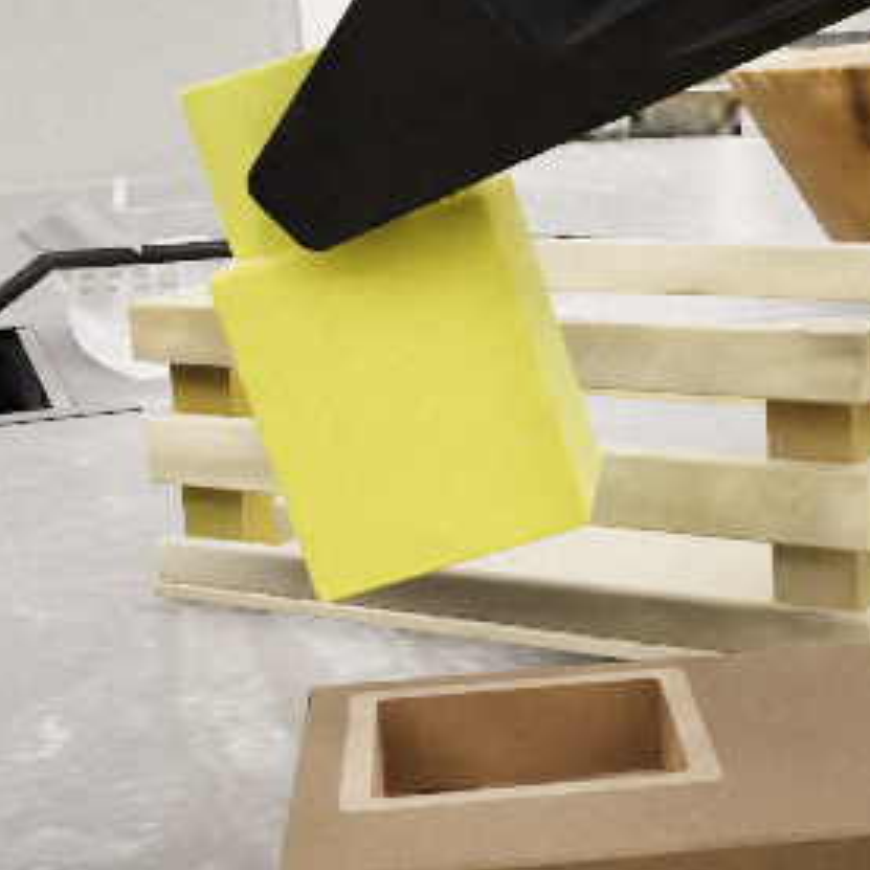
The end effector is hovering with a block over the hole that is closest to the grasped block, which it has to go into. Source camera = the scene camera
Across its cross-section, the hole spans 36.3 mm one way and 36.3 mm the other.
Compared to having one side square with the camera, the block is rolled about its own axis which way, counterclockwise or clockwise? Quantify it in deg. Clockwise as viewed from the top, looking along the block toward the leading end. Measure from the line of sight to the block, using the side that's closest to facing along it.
Clockwise, 10°
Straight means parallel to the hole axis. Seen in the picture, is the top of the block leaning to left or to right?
left
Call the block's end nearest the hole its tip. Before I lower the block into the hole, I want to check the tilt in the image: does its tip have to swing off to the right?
No
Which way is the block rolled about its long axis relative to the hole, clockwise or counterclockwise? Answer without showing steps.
Clockwise
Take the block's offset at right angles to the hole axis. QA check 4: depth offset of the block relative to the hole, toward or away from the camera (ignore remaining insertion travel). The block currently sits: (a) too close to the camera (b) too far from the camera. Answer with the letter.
a
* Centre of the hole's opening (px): (525, 733)
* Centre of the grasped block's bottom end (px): (468, 528)
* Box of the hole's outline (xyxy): [369, 676, 691, 799]
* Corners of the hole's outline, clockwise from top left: (377, 699), (658, 676), (691, 771), (369, 799)
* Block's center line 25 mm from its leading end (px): (400, 327)
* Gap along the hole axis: 26.4 mm
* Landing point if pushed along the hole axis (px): (482, 742)
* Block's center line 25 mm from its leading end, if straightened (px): (454, 318)
